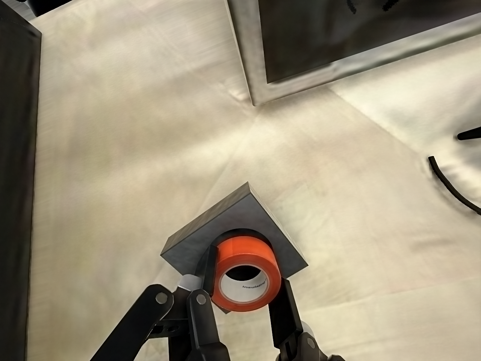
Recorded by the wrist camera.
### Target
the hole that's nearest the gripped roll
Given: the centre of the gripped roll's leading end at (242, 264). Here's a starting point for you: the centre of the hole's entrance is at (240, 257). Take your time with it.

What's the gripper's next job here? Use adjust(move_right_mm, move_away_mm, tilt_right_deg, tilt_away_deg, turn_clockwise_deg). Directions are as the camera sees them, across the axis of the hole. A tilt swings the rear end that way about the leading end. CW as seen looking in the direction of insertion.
adjust(-0.7, -3.4, -1, 0, 0)
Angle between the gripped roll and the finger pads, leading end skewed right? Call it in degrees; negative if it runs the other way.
-1
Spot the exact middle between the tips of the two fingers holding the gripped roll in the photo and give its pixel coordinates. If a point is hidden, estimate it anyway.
(243, 267)
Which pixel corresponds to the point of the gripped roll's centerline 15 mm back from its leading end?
(243, 279)
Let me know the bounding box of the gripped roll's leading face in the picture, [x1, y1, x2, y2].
[208, 235, 275, 289]
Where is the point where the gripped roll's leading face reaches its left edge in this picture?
(208, 267)
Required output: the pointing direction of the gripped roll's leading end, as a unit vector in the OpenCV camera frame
[-0.06, -0.32, 0.94]
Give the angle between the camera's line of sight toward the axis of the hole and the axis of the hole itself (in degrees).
41 deg
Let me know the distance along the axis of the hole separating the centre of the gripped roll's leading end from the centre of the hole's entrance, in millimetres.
4 mm
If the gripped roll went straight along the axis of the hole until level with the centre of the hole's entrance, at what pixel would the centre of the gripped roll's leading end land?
(242, 260)
